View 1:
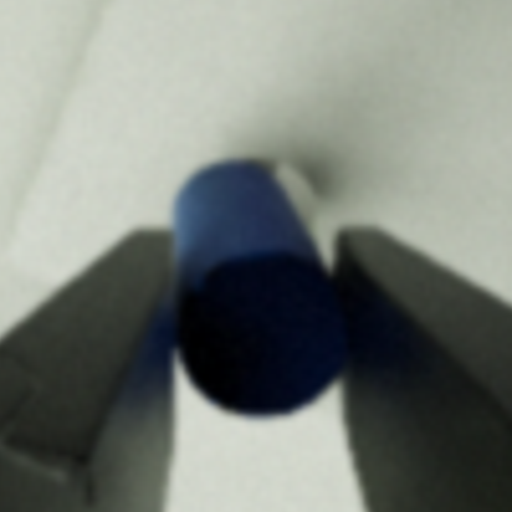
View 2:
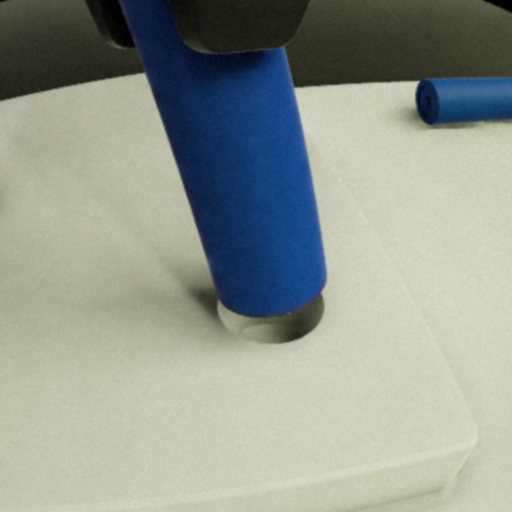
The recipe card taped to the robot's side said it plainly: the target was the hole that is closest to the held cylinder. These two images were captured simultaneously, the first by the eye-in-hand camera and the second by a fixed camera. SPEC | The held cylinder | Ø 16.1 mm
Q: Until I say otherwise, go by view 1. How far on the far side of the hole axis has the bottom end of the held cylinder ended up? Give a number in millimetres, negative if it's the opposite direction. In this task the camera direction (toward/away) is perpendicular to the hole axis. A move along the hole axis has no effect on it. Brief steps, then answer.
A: View 1: leading end at (231, 219), hole at (258, 218)
View 2: leading end at (272, 282), hole at (270, 302)
Let g be the gap along the axis, d the offset away from view 1's camera, and s the offset to the right in view 1
s ≈ -3.4 mm
In view 1 it looks 1.2 mm out along the axis: 0.32 g + 0.95 d + 0.03 s = 1.2
In view 2 it looks 2.8 mm out along the axis: 0.72 g + 0.24 d + 0.65 s = 2.8
Solving: g = 7.3 mm, d = -1.1 mm
Answer: -1.1

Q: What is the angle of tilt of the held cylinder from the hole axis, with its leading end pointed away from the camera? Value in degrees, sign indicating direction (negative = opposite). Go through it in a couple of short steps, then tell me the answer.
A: Leading end at (231, 219)
30 mm back along its center line: (249, 280)
If it were straight, that would be at (198, 305)
The difference has a component of 37.4 px towards the camera
At about 8.6 px/mm, that's 37.4 / 8.6 = 4.3 mm
Its rear end leans asin(4.3 / 30) = 8° that way, so its leading end points away from the camera
Answer: 8

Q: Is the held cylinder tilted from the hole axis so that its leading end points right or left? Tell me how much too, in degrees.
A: left, 8°
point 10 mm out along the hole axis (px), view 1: (251, 241)
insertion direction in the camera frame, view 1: [0.16, -0.35, 0.92]
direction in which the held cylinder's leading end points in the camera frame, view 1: [-0.02, -0.26, 0.97]
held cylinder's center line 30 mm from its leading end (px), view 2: (220, 78)
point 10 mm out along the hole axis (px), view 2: (271, 252)
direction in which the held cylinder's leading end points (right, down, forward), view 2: [0.33, 0.76, 0.56]
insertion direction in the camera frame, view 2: [0.17, 0.71, 0.68]
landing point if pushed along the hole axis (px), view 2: (271, 319)
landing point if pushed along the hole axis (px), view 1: (238, 202)

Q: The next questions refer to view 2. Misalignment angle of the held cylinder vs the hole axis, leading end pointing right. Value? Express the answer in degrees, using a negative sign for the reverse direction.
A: 11

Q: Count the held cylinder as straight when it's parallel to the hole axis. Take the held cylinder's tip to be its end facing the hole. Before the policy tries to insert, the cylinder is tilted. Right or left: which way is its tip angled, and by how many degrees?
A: Right, 11 degrees
